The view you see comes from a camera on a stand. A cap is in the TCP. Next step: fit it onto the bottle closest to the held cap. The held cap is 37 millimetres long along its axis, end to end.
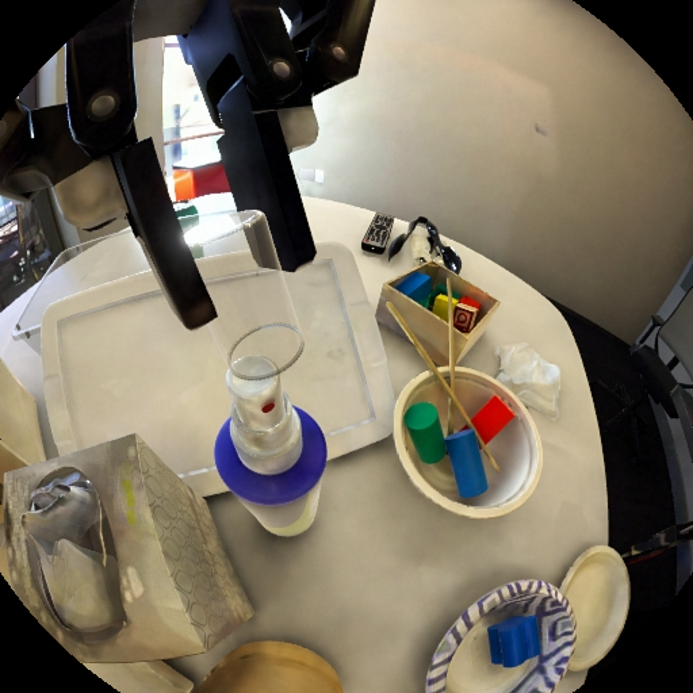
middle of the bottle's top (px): (252, 374)
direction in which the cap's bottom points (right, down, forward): [0.13, 0.74, 0.66]
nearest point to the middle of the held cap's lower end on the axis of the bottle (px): (250, 362)
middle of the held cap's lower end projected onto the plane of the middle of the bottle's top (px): (266, 361)
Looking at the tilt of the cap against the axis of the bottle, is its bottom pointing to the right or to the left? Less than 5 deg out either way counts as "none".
right
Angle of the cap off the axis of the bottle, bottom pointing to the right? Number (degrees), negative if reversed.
13.3
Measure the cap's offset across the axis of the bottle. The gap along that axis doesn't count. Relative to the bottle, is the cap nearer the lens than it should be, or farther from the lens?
Farther
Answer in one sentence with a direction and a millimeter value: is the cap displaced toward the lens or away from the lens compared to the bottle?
It is displaced 4.0 mm away from the lens.
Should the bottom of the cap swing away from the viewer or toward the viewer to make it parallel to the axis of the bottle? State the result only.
away
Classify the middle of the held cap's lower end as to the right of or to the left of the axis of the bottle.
right
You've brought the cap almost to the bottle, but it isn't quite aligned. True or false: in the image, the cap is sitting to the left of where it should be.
False
